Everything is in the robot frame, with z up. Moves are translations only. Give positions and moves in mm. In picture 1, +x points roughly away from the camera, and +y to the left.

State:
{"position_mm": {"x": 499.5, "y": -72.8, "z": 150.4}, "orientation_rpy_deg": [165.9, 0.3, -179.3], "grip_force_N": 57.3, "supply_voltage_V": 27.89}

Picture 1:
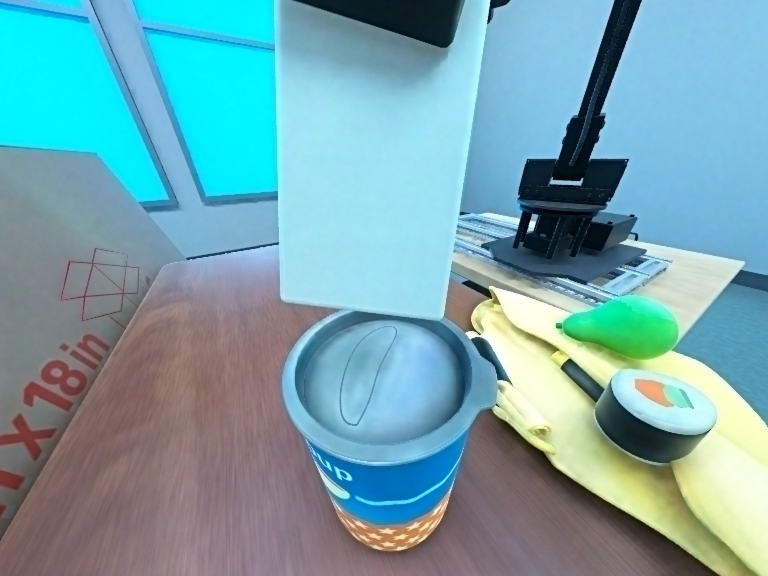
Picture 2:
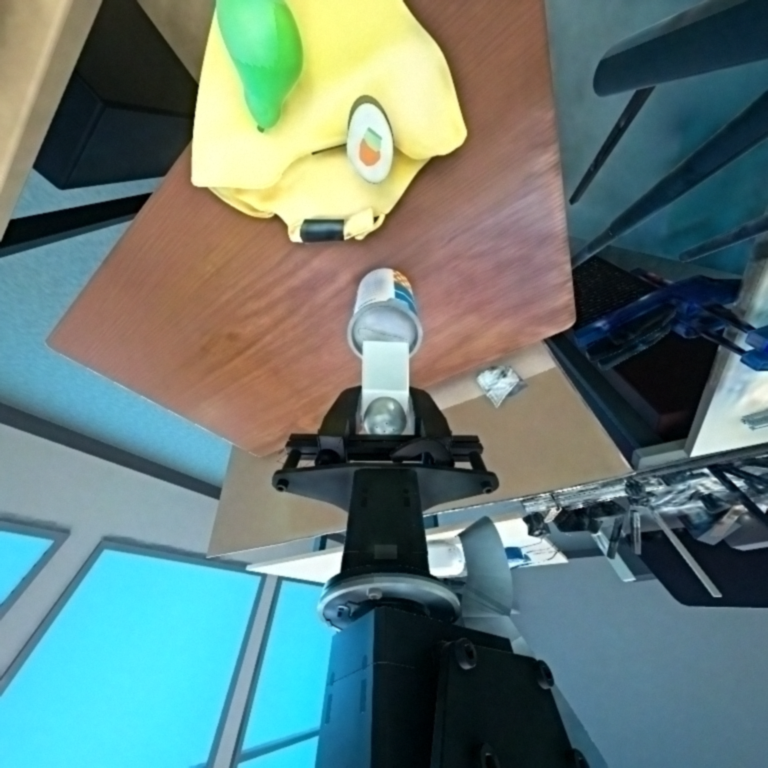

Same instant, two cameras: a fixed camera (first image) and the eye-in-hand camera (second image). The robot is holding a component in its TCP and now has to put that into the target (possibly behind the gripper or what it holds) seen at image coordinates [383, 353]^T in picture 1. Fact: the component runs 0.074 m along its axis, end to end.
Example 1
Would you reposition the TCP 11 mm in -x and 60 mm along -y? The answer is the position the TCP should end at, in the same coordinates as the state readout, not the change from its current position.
{"x": 488.5, "y": -132.8, "z": 150.4}
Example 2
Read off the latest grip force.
57.3 N
